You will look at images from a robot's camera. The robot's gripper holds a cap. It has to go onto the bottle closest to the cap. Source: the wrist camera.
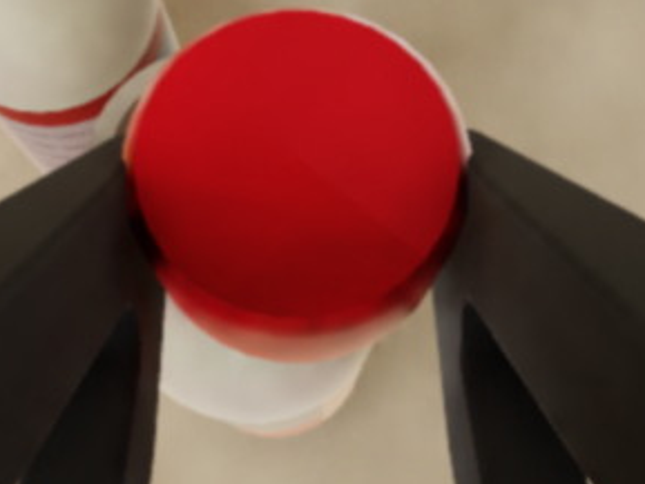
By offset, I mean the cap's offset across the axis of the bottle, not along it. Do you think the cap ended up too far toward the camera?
Yes
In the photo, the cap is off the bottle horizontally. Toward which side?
The right side
